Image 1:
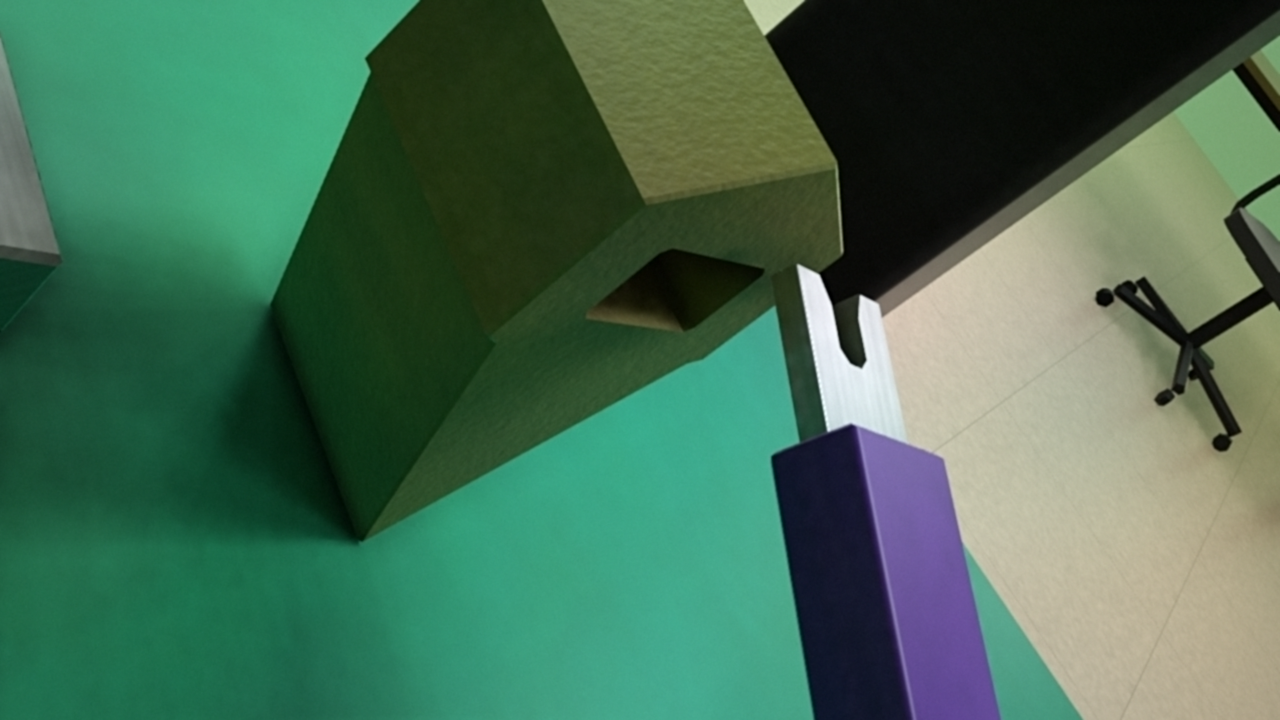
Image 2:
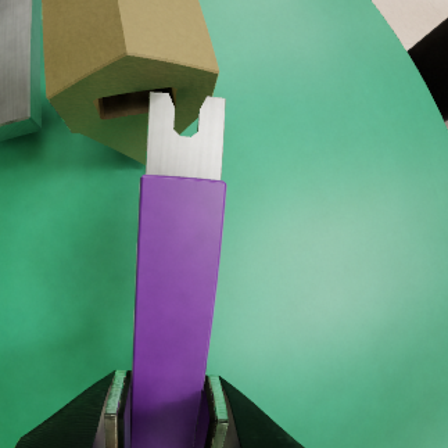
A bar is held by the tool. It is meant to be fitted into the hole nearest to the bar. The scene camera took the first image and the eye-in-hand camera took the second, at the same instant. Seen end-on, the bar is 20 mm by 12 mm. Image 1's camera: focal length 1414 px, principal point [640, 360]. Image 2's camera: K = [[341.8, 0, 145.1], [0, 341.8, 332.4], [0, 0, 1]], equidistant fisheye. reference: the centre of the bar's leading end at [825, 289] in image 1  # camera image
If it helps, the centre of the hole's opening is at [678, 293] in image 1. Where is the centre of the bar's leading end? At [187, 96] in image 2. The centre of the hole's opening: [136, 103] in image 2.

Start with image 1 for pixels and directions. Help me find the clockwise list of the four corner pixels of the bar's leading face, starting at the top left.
[768, 274], [796, 261], [879, 302], [852, 314]
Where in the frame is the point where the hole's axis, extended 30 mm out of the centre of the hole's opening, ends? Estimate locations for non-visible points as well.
[790, 516]
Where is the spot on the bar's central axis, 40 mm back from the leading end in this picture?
[888, 615]
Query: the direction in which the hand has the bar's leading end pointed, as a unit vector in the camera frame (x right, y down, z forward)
[-0.12, -0.91, 0.40]
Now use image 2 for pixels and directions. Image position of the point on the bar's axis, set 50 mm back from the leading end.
[174, 291]
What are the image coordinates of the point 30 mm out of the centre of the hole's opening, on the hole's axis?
[152, 203]
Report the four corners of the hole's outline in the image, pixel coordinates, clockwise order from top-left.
[92, 99], [177, 86], [175, 109], [101, 120]
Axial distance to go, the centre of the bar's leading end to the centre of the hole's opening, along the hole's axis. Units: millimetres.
5.8 mm
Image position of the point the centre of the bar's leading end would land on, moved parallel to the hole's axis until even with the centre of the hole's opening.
[183, 77]
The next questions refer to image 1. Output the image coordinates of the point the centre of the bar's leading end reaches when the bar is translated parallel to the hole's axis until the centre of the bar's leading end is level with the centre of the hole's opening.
[804, 249]
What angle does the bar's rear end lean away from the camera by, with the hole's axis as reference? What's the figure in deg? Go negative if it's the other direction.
-5
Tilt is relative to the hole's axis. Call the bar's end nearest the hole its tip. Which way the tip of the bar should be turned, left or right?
It should be turned to the left.
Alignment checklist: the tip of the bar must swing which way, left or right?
left
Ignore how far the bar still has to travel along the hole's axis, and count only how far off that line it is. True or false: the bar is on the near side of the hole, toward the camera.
False
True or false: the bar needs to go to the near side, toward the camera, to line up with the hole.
True
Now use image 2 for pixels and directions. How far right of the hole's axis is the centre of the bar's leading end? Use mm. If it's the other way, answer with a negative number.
+13.2
